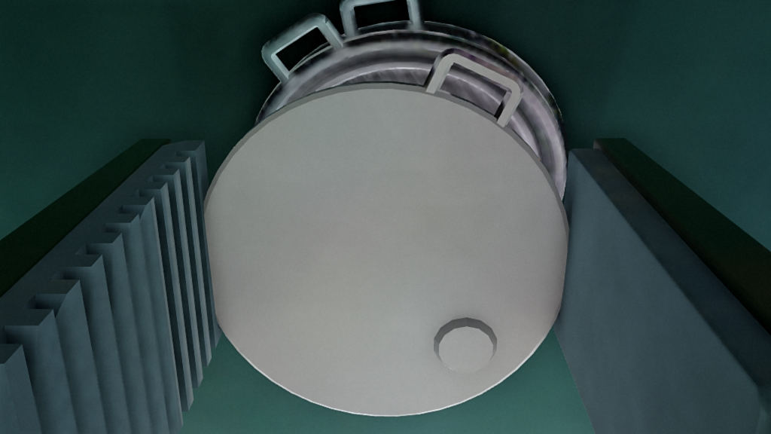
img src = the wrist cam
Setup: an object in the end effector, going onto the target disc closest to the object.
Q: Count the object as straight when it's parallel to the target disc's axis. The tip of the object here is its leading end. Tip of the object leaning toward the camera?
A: No
